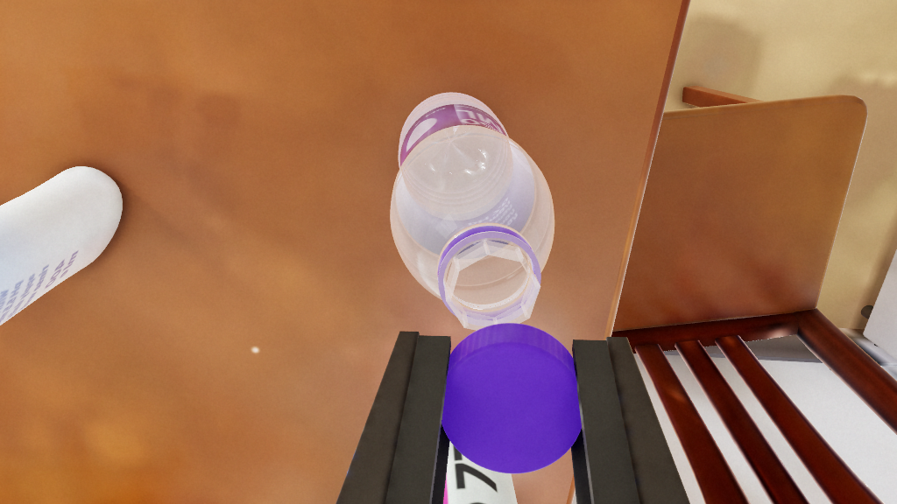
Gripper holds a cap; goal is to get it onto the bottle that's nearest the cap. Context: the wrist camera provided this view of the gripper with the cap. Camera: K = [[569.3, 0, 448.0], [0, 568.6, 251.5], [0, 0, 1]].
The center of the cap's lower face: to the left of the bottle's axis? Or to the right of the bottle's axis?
left
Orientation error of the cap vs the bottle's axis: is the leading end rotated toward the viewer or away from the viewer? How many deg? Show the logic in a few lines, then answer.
If it were straight, the cap would be seen about 37° from end-on
It's seen about 27° from end-on
Its back end leans 37 - 27 = 10° toward the viewer, so its leading end points away from the viewer
Answer: away, 10°
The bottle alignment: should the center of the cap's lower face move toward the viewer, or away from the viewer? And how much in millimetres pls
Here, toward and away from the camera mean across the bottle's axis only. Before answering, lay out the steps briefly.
Leading end at (510, 387), bottle at (493, 293)
Gap along the axis ≈ 34.1 mm
Pushed straight on, it lands at (492, 317)
Its miss has a component of 23.0 px away from the viewer
Scale that way ≈ 3.04 px/mm
Offset = 23.0 / 3.04 = 7.6 mm
Answer: toward, 7.6 mm
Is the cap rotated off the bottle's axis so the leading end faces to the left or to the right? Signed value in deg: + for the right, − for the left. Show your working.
Leading end at (510, 387)
10 mm back along its center line: (510, 408)
If it were straight, that would be at (517, 414)
The difference has a component of 5.1 px to the left
At about 4.54 px/mm, that's 5.1 / 4.54 = 1.1 mm
Its back end leans asin(1.1 / 10) = 6° that way, so its leading end points to the right
Answer: 6
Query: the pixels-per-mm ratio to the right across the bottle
3.5
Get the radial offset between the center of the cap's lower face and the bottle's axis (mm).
7.8 mm
